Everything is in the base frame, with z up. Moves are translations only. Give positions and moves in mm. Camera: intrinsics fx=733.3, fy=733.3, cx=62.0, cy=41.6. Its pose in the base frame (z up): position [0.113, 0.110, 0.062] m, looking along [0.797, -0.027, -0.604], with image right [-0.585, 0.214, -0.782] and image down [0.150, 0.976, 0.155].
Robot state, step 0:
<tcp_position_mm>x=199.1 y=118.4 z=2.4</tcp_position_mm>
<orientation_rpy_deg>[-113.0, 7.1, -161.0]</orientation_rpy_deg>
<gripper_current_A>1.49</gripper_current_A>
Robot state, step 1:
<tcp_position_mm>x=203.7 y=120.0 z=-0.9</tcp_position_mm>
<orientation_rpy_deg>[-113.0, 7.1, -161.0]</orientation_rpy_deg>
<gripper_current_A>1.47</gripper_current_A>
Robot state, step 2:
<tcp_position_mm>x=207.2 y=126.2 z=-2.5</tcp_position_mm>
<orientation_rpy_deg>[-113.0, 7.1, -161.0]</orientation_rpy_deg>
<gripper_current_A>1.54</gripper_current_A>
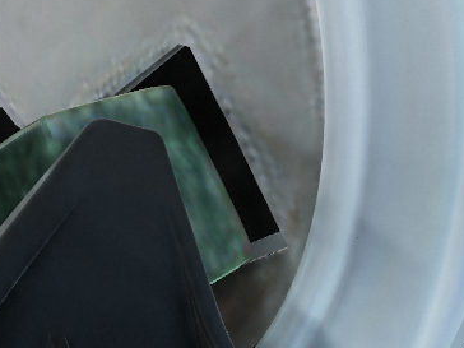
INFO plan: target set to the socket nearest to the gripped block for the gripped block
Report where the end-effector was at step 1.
x=203.7 y=120.0 z=-0.9

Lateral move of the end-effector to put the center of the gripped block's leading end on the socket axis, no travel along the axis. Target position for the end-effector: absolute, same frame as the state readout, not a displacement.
x=205.7 y=123.9 z=-2.5
